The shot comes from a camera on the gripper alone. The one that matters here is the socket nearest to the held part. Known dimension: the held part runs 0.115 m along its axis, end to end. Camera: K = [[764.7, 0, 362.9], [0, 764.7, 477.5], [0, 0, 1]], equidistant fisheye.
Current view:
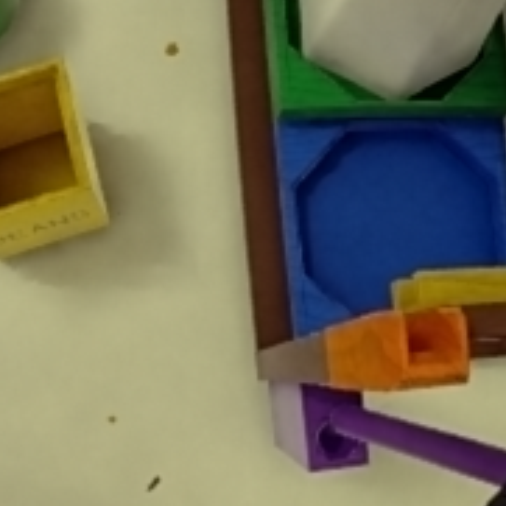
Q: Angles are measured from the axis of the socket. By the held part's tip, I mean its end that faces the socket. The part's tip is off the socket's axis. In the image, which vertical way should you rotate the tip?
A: Down
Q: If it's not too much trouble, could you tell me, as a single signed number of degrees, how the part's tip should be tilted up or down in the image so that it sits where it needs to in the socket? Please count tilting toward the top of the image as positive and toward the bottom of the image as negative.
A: -6.8°
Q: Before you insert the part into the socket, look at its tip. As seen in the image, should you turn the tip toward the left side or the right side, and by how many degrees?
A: The right side, 20.6 degrees
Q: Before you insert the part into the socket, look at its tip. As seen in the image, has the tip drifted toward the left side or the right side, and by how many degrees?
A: The left side, 20.6 degrees
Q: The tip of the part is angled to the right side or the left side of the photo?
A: It is angled to the left side.
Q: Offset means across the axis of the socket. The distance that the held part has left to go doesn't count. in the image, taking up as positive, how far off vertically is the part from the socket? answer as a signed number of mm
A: +7 mm
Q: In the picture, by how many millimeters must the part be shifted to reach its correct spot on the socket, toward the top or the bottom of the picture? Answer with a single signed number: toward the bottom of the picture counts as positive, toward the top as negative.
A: +7 mm
